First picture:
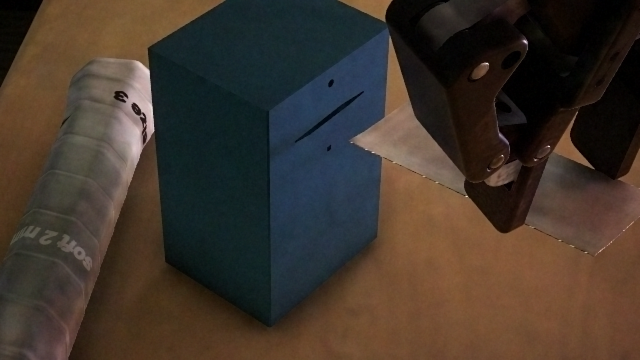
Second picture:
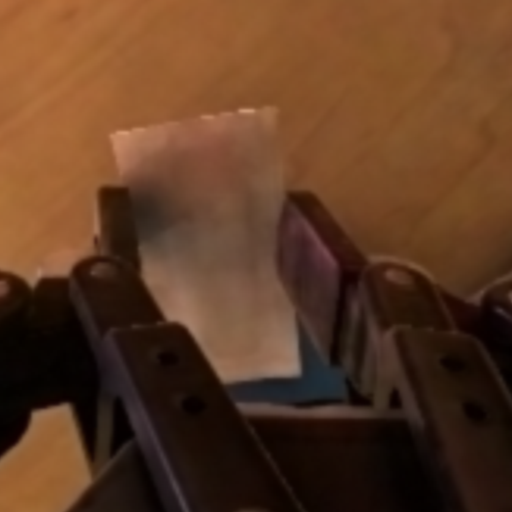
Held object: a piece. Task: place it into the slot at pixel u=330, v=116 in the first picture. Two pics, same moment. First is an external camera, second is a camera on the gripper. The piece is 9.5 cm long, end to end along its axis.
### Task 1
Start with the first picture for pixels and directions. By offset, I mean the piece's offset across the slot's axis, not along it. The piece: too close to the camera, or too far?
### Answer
Too far

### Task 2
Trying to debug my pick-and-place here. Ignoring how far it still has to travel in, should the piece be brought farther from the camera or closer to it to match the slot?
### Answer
Closer

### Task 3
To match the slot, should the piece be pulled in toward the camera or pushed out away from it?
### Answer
Pulled in

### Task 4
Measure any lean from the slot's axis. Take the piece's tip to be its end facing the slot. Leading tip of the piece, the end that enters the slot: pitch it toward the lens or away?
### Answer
Toward the lens

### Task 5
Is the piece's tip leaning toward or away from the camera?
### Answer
It's leaning away from the camera.

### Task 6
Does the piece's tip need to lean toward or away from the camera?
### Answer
It needs to lean toward the camera.

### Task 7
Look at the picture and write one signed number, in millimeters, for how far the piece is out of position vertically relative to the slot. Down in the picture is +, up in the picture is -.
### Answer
-7.8 mm

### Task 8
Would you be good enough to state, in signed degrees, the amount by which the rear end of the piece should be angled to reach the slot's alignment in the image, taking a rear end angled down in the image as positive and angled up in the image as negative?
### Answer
+2°

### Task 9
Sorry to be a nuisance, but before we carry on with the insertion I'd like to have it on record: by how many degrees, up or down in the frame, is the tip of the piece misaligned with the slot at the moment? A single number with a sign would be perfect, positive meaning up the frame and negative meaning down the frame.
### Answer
-2°

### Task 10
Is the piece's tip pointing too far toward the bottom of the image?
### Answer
Yes
